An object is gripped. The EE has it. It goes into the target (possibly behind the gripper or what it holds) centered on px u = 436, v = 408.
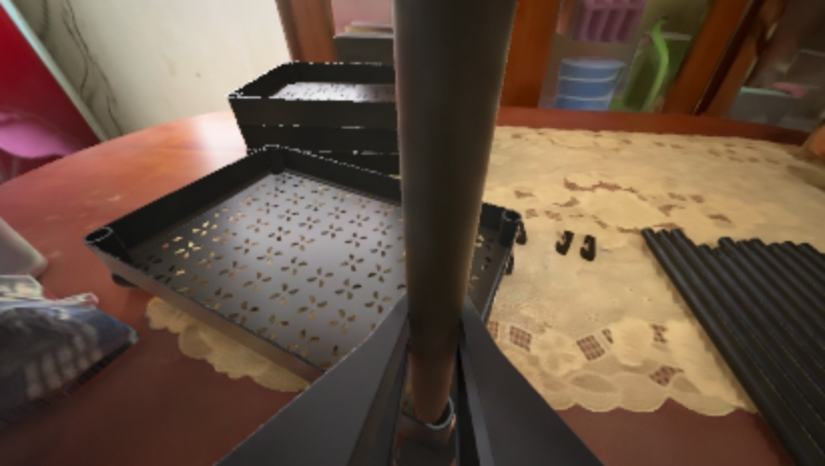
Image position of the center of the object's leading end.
[429, 407]

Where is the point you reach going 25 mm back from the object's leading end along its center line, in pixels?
[430, 389]

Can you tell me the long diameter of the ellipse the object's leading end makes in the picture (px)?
32

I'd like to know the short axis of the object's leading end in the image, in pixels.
27

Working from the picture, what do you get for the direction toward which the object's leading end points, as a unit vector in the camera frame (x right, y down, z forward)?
[-0.05, 0.76, 0.65]

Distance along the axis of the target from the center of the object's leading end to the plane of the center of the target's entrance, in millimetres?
3.2 mm

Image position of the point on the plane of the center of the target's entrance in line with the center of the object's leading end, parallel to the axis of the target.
[429, 410]

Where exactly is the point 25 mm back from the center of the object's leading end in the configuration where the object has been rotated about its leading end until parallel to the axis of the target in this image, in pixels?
[429, 384]

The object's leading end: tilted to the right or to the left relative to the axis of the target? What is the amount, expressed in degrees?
1° left

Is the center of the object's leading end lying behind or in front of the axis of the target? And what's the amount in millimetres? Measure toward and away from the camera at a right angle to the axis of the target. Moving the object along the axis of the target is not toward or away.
0.9 mm in front

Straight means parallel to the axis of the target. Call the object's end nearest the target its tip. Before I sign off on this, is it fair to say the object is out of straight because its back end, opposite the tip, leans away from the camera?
No

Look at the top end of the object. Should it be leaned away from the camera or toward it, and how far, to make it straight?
Away from the camera, 5 degrees
